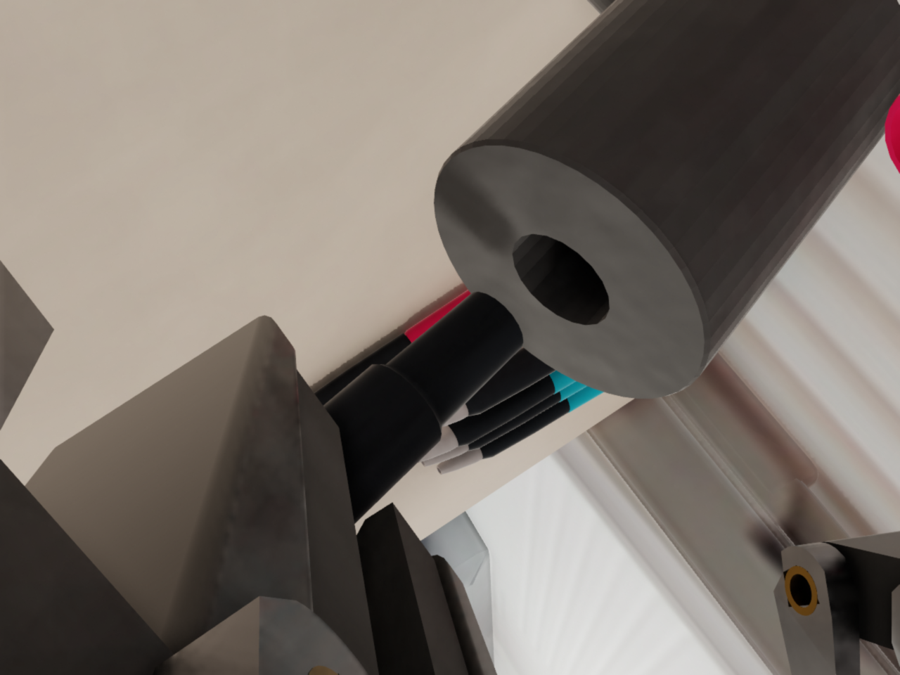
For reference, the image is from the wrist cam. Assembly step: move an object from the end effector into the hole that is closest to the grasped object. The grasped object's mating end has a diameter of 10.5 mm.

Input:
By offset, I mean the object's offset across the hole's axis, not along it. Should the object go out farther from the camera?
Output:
No
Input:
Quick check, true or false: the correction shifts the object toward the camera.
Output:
True
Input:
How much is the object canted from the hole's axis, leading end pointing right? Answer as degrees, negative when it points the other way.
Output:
5
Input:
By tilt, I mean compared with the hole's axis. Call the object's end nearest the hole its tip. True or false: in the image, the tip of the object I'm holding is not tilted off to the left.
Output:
True
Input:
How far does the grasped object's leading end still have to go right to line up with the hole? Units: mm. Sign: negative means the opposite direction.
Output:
2.2
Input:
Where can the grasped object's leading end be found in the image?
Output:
(494, 321)
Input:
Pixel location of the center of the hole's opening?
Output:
(559, 280)
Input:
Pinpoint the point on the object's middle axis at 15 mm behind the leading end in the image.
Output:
(397, 410)
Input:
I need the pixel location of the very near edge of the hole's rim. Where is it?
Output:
(582, 256)
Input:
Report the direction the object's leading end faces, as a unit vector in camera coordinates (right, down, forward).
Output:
[0.68, -0.60, 0.43]
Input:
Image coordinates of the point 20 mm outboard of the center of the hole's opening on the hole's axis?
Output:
(445, 407)
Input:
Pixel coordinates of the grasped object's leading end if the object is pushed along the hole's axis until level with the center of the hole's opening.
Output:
(539, 273)
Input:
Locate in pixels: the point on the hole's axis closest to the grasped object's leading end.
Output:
(515, 329)
